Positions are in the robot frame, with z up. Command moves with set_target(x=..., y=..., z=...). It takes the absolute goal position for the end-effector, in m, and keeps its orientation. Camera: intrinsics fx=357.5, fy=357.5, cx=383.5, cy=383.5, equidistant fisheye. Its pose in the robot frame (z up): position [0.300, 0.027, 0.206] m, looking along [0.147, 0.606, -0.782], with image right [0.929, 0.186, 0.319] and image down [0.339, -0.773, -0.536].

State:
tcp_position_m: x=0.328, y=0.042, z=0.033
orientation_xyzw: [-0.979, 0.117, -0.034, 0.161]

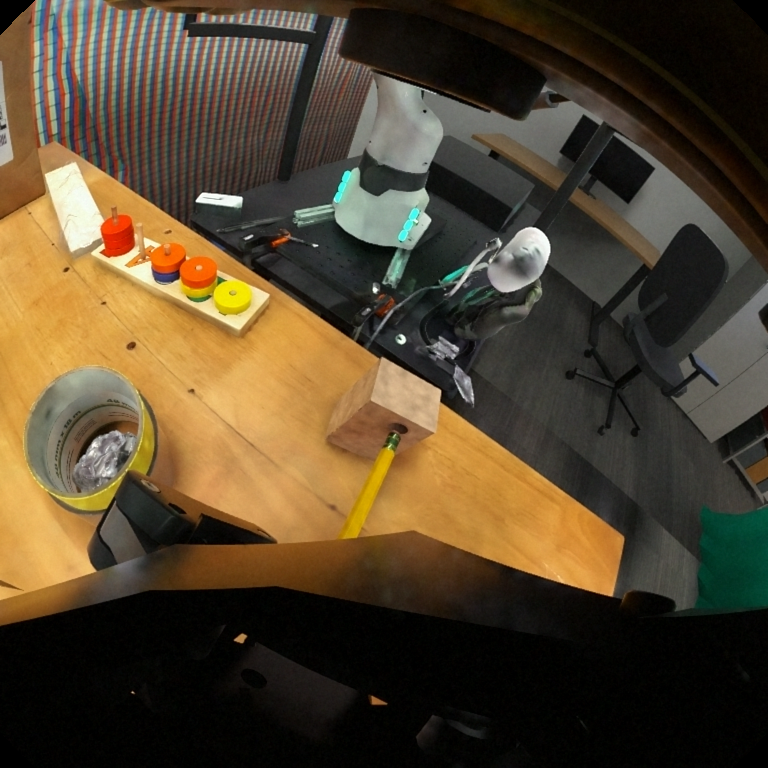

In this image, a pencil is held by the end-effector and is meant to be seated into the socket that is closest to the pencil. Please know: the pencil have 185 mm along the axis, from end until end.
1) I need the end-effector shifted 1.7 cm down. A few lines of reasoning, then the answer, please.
Now at x=0.328, y=0.042, z=0.033
Move by x=0.000, y=0.000, z=-0.017
x: 0.328 + 0.000 = 0.328
y: 0.042 + 0.000 = 0.042
z: 0.033 - 0.017 = 0.016
Final answer: set_target(x=0.328, y=0.042, z=0.016)
